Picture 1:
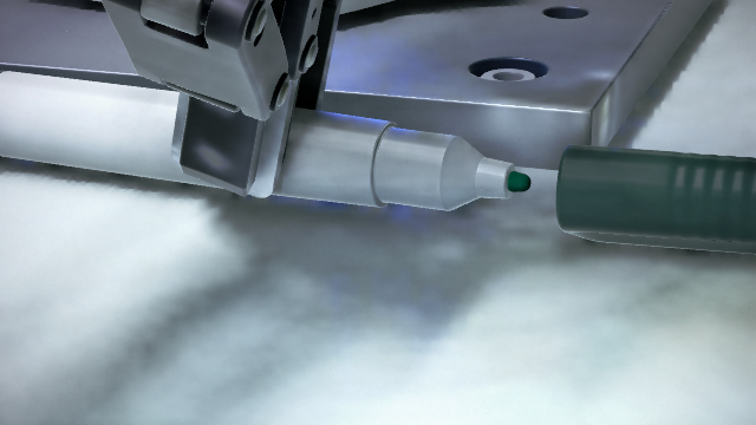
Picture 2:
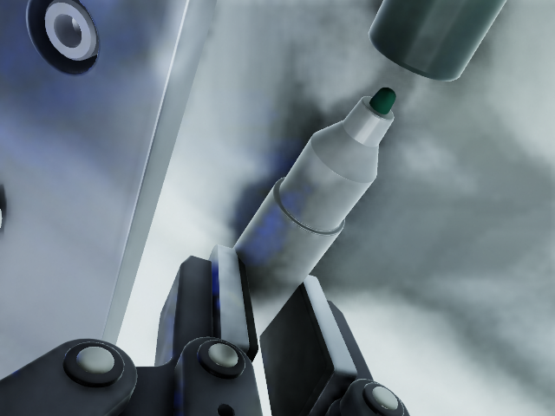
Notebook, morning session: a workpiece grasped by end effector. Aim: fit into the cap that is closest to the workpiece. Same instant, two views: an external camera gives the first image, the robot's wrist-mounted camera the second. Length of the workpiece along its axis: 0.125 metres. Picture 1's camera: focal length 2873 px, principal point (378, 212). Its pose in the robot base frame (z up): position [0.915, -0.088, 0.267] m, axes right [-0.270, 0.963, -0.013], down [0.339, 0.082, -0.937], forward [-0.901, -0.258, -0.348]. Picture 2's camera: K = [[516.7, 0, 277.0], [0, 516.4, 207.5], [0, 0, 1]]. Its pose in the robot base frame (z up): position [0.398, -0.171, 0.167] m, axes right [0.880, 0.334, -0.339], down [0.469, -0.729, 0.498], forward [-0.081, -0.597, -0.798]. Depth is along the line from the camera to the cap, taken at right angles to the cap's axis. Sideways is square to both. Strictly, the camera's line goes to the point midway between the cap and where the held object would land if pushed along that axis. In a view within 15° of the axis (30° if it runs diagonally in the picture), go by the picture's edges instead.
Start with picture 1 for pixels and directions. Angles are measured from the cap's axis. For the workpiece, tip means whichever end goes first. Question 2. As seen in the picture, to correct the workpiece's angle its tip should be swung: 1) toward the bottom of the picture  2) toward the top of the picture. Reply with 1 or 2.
2
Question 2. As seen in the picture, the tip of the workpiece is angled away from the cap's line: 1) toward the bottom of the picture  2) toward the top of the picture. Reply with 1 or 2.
1
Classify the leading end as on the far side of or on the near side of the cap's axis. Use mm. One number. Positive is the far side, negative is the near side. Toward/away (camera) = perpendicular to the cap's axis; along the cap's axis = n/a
0.4
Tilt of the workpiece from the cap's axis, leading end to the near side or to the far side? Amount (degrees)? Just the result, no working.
6° to the near side
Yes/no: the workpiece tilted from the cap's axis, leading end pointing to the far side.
No
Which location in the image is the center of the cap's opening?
(564, 187)
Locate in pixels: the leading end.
(530, 183)
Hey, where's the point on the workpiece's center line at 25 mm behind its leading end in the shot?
(411, 167)
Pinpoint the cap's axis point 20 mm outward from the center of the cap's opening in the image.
(465, 180)
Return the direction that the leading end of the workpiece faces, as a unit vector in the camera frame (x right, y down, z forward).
[0.92, 0.13, -0.36]
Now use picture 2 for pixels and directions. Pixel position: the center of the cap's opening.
(413, 55)
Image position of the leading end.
(391, 89)
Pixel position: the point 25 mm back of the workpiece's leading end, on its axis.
(321, 187)
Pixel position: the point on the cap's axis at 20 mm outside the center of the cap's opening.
(362, 148)
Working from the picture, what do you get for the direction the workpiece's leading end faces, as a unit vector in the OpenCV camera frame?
[0.44, -0.67, -0.60]
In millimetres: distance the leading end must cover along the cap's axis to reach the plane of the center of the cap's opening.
7.0 mm
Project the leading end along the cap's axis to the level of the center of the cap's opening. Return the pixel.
(410, 54)
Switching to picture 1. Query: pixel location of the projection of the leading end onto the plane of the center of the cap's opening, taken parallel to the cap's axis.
(565, 186)
